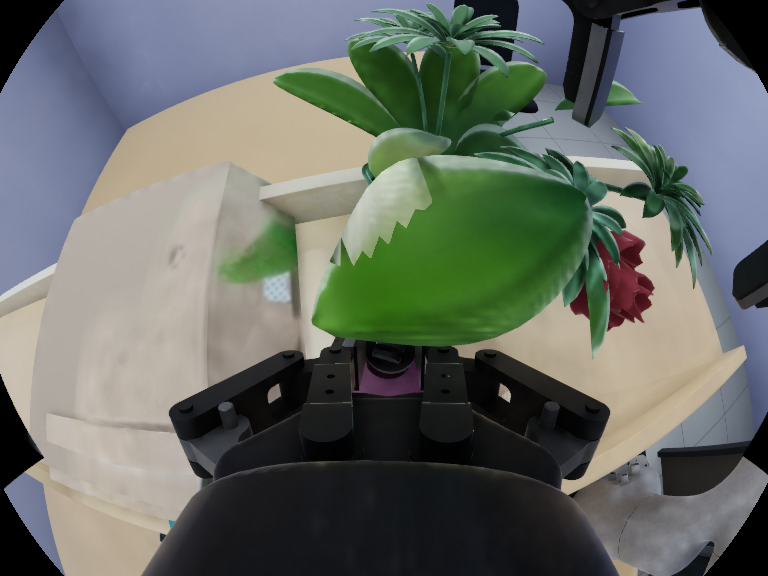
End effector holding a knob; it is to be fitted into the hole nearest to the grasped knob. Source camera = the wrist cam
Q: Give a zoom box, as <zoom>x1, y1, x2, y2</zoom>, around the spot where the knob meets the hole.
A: <zoom>350, 320, 450, 420</zoom>
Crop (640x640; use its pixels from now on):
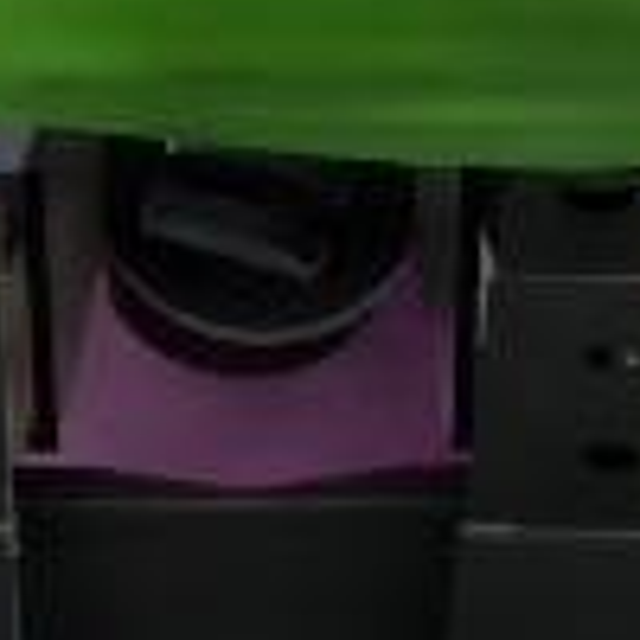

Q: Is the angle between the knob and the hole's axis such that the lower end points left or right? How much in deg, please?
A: 0 degrees

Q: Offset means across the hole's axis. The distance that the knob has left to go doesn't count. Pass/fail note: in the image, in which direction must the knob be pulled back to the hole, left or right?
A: Left

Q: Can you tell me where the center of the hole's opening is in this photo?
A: (242, 243)

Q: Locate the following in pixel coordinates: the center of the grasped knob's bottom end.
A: (259, 204)

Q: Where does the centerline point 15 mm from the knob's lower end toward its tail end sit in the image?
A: (257, 164)

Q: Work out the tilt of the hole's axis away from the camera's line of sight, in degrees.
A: 11 degrees

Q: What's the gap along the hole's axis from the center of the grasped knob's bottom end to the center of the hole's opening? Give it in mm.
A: Can't tell exactly when looking along the axis: probably 12 to 33 mm. A look from the side would settle it.

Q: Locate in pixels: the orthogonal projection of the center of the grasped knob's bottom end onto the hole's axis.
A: (239, 199)

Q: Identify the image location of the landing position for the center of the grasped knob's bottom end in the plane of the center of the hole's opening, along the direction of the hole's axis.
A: (260, 248)
